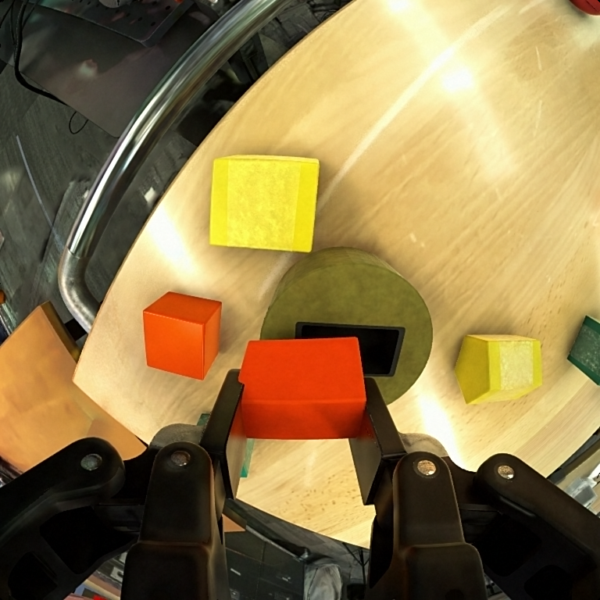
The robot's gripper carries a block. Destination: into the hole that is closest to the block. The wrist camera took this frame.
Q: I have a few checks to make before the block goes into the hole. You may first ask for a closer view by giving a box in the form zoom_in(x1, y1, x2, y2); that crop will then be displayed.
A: zoom_in(120, 180, 460, 520)
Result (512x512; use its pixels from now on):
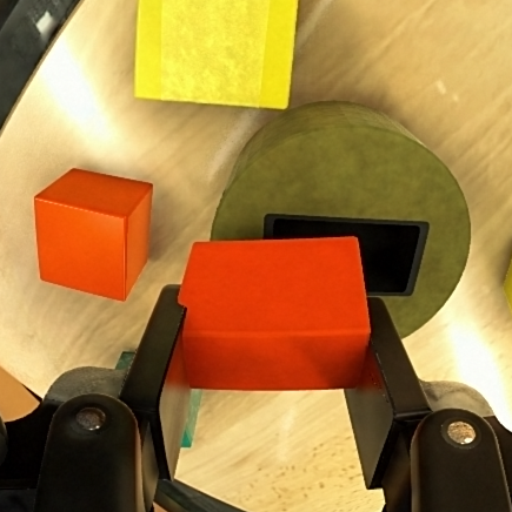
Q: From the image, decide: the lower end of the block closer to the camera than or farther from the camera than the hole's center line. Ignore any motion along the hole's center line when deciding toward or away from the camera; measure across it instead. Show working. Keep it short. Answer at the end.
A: Leading end at [276, 265], hole at [344, 258]
Gap along the axis ≈ 11.6 mm
Pushed straight in, it lands at [277, 243]
Its miss has a component of 22.1 px closer to the camera
Scale that way ≈ 3.35 px/mm
Offset = 22.1 / 3.35 = 6.6 mm
So: Closer
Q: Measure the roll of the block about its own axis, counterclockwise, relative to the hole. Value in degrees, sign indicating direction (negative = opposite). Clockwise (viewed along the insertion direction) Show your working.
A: Across its leading end, its midline runs from [200, 267] to [355, 262]
Matched to the hole, that would run from [198, 260] to [354, 269]
So it's rolled about 7° counterclockwise
So: 7
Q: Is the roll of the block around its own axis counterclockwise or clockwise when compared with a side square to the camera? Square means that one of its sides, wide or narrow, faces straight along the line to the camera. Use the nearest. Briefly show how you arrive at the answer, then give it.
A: Across its leading end, its midline runs from [200, 267] to [355, 262]
Square to the camera, that would run from [198, 261] to [354, 268]
So it's rolled about 6° counterclockwise
So: Counterclockwise
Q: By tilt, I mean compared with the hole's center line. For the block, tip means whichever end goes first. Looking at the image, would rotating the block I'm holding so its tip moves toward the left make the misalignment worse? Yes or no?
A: No
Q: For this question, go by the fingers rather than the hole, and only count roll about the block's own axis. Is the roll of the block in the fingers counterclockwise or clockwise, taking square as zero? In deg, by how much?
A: 9° counterclockwise
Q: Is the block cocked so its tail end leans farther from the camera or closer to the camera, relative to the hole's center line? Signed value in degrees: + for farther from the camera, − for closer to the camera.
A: 17
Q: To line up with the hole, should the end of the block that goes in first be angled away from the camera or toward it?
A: away
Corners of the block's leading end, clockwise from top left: [191, 239], [357, 233], [353, 287], [207, 291]
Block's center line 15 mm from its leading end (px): [274, 317]
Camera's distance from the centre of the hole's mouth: 11.7 cm
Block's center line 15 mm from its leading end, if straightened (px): [275, 302]
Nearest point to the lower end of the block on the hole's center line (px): [349, 281]
